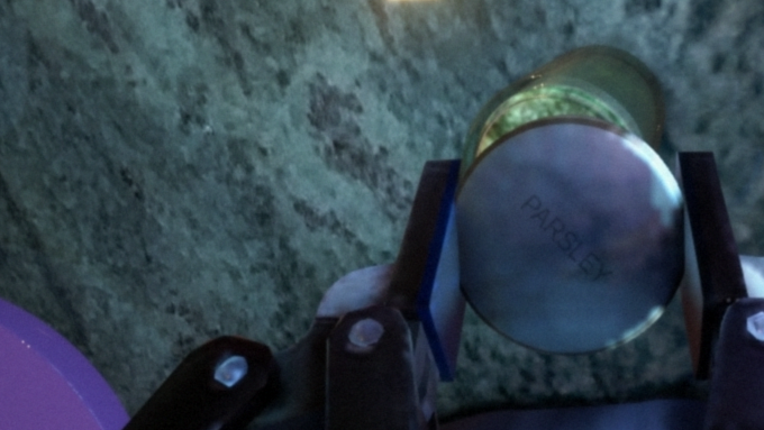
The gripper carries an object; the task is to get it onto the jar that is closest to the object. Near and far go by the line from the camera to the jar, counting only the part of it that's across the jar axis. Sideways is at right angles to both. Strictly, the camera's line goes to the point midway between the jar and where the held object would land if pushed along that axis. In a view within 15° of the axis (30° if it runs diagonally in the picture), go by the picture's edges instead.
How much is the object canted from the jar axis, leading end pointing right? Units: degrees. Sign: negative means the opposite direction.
-2.0
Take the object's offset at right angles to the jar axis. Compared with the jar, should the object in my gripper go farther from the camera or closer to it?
It should go closer to the camera.
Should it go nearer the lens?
Yes
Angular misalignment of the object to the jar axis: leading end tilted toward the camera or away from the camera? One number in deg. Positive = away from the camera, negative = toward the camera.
+12.1
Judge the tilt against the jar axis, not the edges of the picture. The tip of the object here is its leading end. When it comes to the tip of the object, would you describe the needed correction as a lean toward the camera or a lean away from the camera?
Toward
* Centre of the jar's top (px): [548, 179]
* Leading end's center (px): [569, 226]
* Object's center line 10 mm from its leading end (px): [567, 236]
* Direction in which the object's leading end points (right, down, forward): [0.05, -0.11, 0.99]
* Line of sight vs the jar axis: 20.2°
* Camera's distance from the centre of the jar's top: 15.1 cm
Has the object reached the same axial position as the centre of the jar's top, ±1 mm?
No
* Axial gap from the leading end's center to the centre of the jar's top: 13.1 mm
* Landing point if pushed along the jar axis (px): [580, 205]
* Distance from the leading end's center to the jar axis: 9.0 mm
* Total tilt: 12.3°
